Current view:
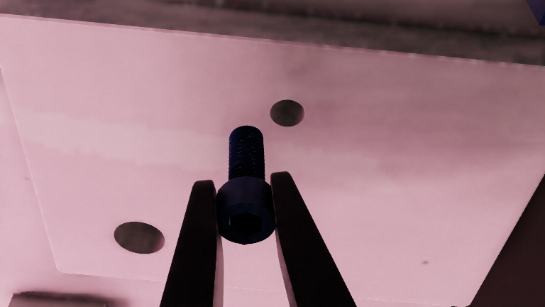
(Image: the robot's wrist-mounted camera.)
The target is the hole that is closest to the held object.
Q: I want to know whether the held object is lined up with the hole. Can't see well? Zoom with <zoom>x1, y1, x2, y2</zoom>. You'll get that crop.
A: <zoom>130, 40, 340, 250</zoom>
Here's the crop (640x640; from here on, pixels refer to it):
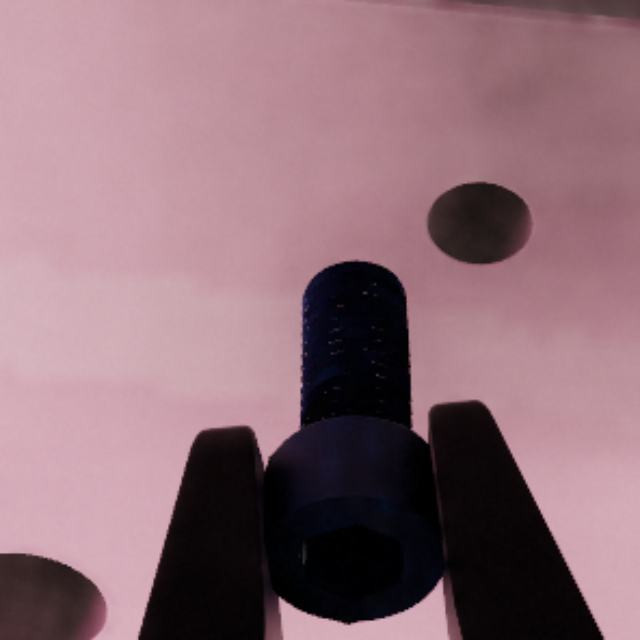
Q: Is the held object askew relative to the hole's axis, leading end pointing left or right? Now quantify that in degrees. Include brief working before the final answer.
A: Leading end at (354, 296)
20 mm back along its center line: (355, 472)
If it were straight, that would be at (333, 482)
The difference has a component of 21.5 px right
At about 14.02 px/mm, that's 21.5 / 14.02 = 1.5 mm
Its tail end leans asin(1.5 / 20) = 4° that way, so its leading end points left
Answer: Left, 4°
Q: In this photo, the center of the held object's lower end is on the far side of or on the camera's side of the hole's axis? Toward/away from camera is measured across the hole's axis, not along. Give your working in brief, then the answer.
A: Leading end at (354, 296), hole at (480, 224)
Gap along the axis ≈ 14.9 mm
Pushed straight in, it lands at (367, 181)
Its miss has a component of 35.0 px towards the camera
Scale that way ≈ 9.04 px/mm
Offset = 35.0 / 9.04 = 3.9 mm
Answer: Camera's side
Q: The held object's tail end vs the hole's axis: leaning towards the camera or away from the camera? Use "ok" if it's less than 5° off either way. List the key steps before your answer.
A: If it were straight, the held object would be seen about 42° from end-on
It's seen about 39° from end-on
Its tail end leans 42 - 39 = 3° towards the camera, so its leading end points away from the camera
Answer: ok
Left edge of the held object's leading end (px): (301, 295)
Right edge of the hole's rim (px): (531, 228)
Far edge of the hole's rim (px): (476, 264)
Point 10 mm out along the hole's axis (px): (477, 301)
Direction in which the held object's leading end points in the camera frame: [-0.04, -0.65, 0.76]
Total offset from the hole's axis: 10.7 mm
